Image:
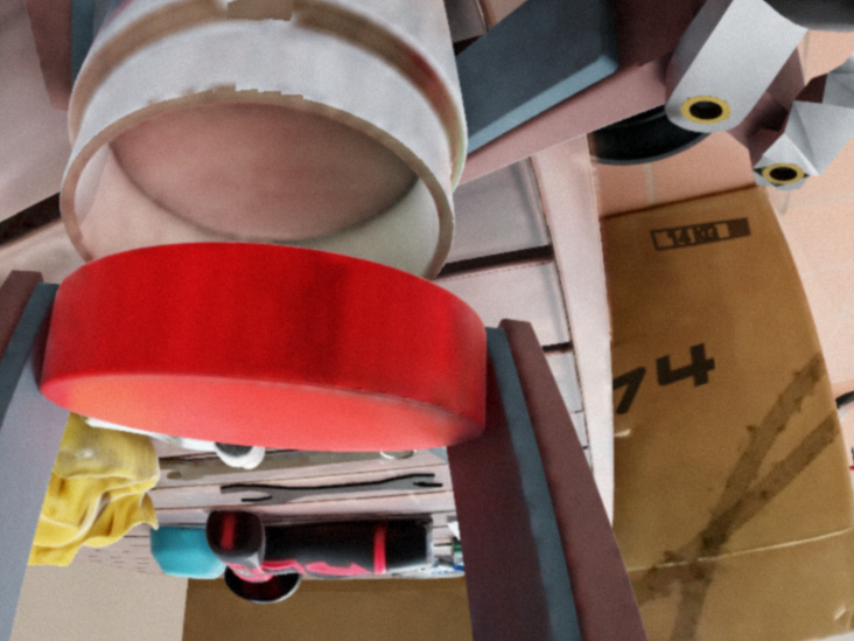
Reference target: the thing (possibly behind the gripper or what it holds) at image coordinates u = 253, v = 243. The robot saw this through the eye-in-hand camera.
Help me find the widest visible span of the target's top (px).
397 px
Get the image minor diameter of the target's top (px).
240 px
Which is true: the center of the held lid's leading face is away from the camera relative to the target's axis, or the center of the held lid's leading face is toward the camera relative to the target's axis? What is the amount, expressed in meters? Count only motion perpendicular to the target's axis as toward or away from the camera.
Away, 0.0073 m
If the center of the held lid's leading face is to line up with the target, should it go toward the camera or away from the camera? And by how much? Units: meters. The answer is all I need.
Toward, 0.0073 m
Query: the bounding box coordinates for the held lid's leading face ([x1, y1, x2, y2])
[57, 240, 485, 379]
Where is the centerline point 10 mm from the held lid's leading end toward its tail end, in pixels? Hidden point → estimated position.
[262, 405]
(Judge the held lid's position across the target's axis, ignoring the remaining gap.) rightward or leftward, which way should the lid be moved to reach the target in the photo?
leftward
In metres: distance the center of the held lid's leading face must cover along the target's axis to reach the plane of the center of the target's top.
0.0086 m
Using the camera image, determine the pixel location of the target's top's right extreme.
[446, 265]
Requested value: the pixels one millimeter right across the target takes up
7.8
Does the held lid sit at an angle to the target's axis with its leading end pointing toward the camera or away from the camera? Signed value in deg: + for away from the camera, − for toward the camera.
-11
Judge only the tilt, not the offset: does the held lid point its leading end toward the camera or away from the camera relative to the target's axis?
Toward
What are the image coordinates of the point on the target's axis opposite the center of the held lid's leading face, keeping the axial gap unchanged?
[247, 301]
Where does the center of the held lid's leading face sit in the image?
[269, 331]
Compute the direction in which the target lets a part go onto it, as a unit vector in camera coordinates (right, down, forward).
[0.04, -0.91, 0.41]
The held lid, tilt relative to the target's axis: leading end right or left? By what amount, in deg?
Right, 1°
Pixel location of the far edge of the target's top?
[247, 334]
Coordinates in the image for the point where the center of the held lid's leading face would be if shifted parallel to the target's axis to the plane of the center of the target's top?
[274, 276]
